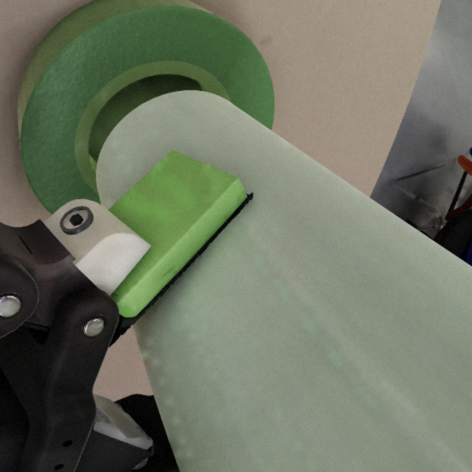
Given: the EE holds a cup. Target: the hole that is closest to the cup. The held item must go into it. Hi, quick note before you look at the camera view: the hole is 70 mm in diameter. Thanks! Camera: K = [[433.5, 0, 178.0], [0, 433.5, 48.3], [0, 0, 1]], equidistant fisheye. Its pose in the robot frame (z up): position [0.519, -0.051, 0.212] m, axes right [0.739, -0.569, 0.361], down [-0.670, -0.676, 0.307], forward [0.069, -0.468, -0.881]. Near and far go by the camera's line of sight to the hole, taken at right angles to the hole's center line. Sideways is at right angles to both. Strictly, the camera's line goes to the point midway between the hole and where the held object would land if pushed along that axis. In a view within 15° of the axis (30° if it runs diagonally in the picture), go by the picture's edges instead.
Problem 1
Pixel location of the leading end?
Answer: (176, 163)

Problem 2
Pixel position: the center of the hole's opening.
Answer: (158, 140)

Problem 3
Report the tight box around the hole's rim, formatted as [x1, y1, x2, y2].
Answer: [88, 74, 223, 197]

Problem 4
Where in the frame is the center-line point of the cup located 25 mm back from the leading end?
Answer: (200, 199)

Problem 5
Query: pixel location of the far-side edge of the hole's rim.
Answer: (188, 184)

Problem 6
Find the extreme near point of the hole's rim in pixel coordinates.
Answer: (123, 87)

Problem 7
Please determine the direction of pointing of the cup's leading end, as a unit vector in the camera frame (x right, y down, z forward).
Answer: [-0.35, -0.30, 0.89]

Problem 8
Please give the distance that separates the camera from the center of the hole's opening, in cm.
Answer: 21.4 cm

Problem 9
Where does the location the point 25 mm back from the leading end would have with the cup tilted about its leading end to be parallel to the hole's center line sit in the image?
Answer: (201, 200)

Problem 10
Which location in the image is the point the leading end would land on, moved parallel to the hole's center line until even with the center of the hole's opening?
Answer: (147, 121)

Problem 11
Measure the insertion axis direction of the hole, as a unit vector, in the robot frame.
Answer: [0.00, 0.00, -1.00]

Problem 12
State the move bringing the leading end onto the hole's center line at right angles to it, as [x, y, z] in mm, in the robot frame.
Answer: [-2.9, -12.8, 0.0]

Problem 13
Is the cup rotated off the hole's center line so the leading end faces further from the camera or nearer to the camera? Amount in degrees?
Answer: Further, 0.9°

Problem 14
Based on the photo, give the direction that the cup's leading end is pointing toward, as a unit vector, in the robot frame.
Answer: [0.00, -0.02, -1.00]

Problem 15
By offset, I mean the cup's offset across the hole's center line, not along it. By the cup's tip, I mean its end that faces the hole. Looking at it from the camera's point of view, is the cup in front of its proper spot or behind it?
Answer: front

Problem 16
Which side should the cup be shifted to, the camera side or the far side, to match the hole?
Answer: The far side, 13.1 mm.
